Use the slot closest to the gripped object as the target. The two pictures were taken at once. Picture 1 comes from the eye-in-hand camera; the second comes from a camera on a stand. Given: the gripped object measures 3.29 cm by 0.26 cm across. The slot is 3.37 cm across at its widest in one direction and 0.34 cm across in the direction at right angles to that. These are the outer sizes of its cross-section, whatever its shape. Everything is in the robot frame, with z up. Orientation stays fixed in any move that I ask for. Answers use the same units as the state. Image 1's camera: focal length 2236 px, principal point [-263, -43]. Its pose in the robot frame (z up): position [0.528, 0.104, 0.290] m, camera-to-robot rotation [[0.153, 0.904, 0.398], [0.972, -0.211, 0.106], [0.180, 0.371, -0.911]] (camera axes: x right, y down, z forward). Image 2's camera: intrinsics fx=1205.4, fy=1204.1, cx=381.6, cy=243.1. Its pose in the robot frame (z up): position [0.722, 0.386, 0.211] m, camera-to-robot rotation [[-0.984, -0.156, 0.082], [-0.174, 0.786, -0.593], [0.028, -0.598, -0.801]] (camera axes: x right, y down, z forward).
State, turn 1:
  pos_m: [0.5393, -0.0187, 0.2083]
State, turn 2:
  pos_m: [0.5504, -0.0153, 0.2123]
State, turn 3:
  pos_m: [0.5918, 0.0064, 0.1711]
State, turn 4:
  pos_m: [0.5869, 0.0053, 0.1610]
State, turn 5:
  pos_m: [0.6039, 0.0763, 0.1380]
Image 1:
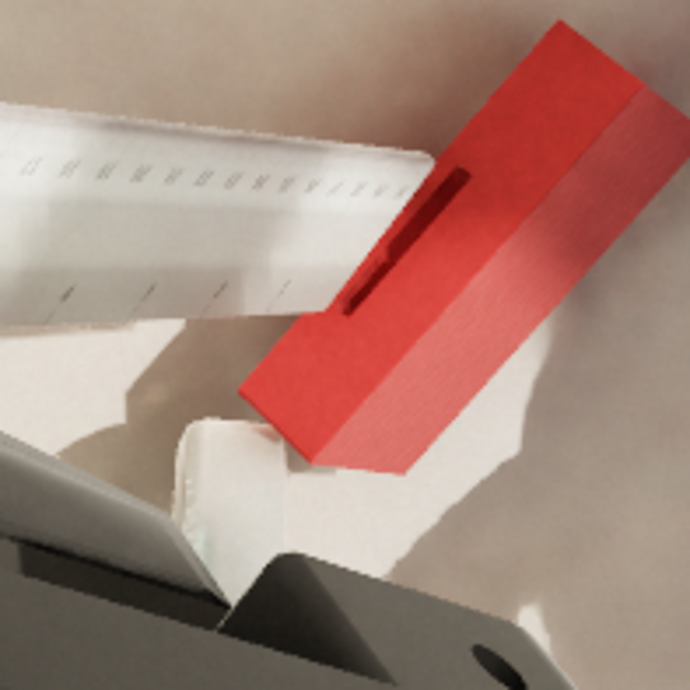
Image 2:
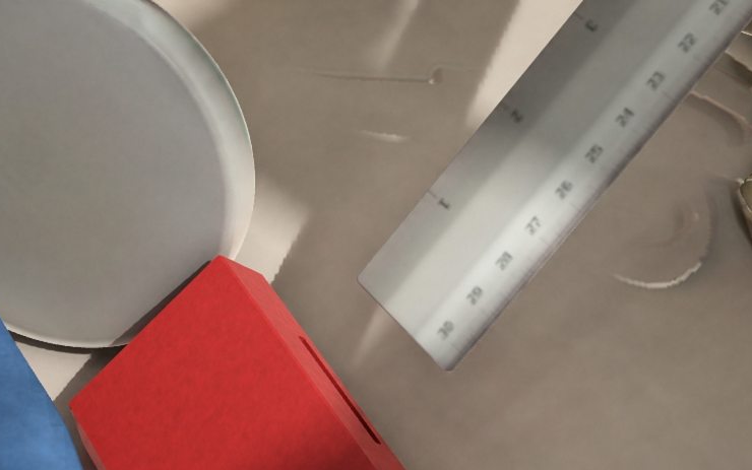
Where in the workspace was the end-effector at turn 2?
[0.5504, -0.0153, 0.2123]

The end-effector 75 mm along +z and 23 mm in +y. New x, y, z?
[0.6039, 0.0993, 0.2130]

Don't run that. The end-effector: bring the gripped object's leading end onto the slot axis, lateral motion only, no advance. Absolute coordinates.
[0.6033, 0.0751, 0.1361]
